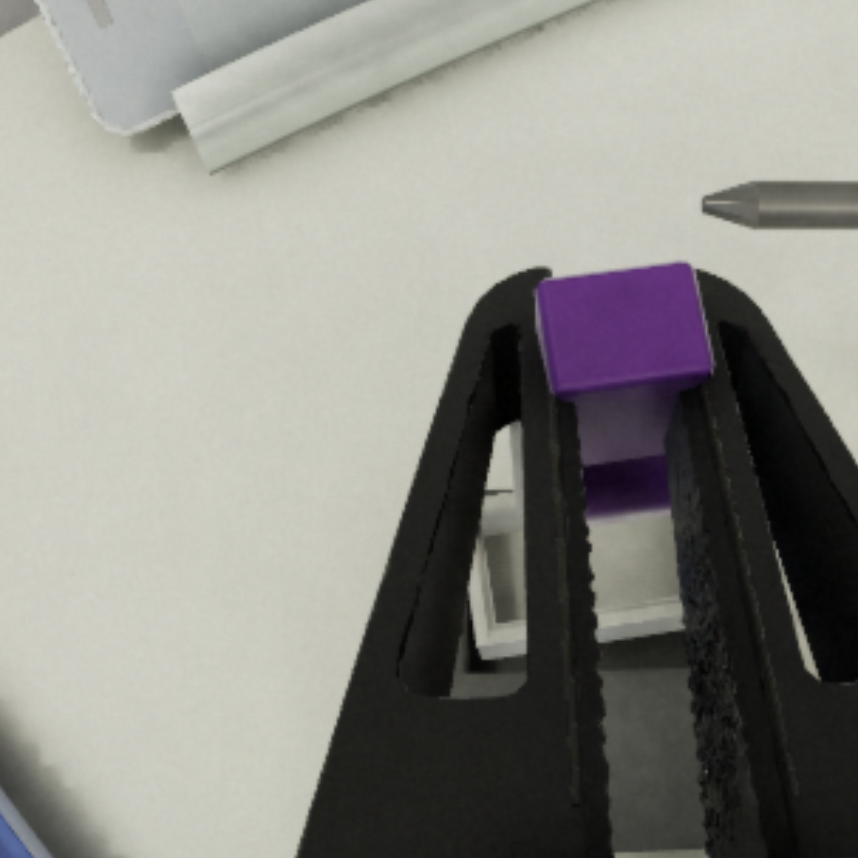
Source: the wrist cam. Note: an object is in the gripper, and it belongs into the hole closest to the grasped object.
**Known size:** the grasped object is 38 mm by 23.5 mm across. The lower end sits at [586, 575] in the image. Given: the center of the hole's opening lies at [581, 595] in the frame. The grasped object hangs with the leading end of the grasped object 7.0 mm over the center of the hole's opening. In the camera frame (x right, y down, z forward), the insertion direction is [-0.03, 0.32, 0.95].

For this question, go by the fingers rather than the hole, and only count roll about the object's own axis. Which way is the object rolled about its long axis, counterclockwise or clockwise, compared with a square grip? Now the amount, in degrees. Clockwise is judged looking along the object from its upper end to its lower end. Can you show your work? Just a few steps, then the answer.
Across its lower end, its midline runs from [471, 592] to [699, 557]
Square in the fingers, that would run from [470, 578] to [701, 570]
So it's rolled about 7° counterclockwise
=> counterclockwise, 7 degrees
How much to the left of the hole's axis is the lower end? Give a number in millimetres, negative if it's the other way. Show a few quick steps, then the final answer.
Lower end at [586, 575], hole at [581, 595]
Gap along the axis ≈ 7.0 mm
Pushed straight in, it lands at [584, 582]
Its miss has a component of 3.1 px right
Scale that way ≈ 5.89 px/mm
Offset = 3.1 / 5.89 = 0.5 mm
=> -0.5
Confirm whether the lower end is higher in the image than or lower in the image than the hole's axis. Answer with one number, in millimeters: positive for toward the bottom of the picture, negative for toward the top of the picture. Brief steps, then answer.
Lower end at [586, 575], hole at [581, 595]
Gap along the axis ≈ 7.0 mm
Pushed straight in, it lands at [584, 582]
Its miss has a component of 12.7 px toward the top of the picture
Scale that way ≈ 5.79 px/mm
Offset = 12.7 / 5.79 = 2.2 mm
=> -2.2
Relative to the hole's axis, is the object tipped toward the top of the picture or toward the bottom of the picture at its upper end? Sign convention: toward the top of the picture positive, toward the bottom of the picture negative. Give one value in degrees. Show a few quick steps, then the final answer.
Lower end at [586, 575]
50 mm back along its center line: [598, 496]
If it were straight, that would be at [601, 503]
The difference has a component of 7.0 px toward the top of the picture
At about 7.7 px/mm, that's 7.0 / 7.7 = 0.9 mm
Its upper end leans asin(0.9 / 50) = 1° that way, so its lower end points toward the bottom of the picture
=> 1
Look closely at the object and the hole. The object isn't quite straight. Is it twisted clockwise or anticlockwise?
anticlockwise
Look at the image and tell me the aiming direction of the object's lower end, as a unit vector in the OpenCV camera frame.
[-0.02, 0.34, 0.94]
